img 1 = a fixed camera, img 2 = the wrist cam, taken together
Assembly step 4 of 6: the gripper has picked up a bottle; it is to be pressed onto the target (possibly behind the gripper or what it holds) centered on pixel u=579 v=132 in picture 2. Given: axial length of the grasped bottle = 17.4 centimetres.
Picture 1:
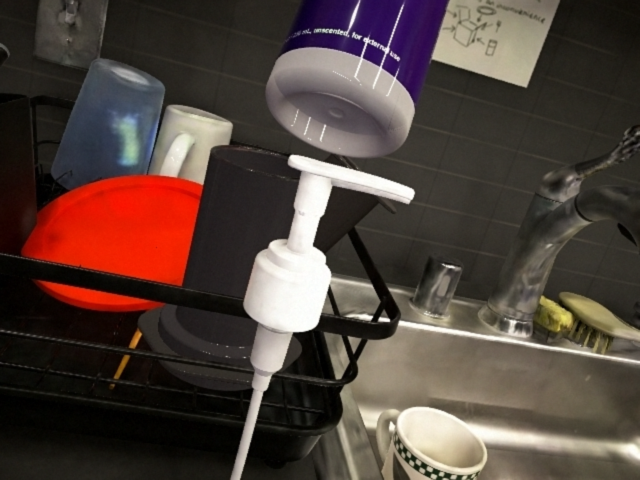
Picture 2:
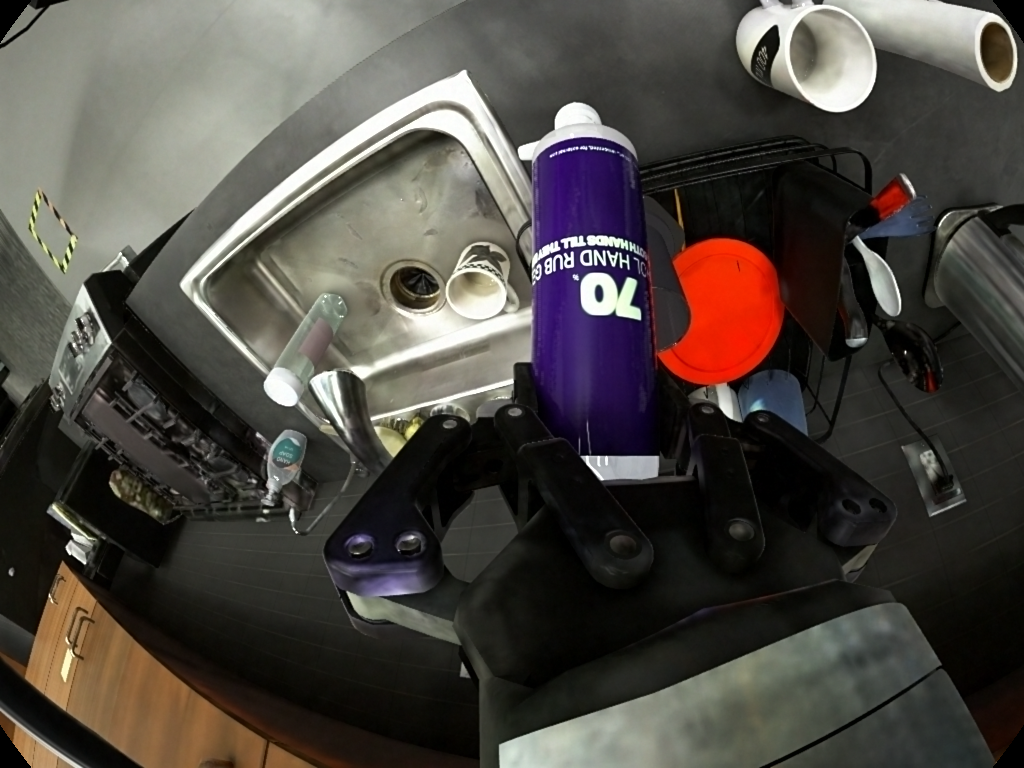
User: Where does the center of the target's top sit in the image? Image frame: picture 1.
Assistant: (298, 249)
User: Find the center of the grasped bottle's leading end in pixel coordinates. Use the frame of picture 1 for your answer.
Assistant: (331, 126)
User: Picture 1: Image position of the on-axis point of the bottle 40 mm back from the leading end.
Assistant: (368, 23)
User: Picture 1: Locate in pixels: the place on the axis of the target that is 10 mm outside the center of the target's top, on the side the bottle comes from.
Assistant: (306, 222)
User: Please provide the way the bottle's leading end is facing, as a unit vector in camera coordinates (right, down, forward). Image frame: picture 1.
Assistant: [-0.31, 0.91, -0.26]
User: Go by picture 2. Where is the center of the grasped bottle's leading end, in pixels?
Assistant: (584, 153)
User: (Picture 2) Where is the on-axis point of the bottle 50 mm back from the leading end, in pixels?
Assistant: (590, 246)
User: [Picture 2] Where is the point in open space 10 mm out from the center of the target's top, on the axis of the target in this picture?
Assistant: (580, 136)
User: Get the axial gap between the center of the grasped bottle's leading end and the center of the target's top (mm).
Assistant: 42.6 mm
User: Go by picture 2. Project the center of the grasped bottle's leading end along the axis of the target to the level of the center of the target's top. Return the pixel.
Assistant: (580, 133)
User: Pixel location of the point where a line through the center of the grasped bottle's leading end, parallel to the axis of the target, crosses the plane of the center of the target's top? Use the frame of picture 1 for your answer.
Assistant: (298, 248)
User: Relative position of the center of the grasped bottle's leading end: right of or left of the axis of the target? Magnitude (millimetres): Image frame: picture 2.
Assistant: right, 0.3 mm
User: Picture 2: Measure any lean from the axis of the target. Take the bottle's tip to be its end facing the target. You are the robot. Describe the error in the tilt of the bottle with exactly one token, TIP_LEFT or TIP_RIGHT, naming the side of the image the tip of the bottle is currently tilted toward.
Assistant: TIP_LEFT
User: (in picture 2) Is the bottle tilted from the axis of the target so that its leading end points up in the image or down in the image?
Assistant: up
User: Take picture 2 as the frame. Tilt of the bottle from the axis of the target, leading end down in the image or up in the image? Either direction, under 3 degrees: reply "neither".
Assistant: up
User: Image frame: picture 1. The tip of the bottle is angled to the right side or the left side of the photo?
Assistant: It is angled to the left side.
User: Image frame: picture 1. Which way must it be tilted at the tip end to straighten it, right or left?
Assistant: right
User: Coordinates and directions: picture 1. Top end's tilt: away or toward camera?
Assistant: away
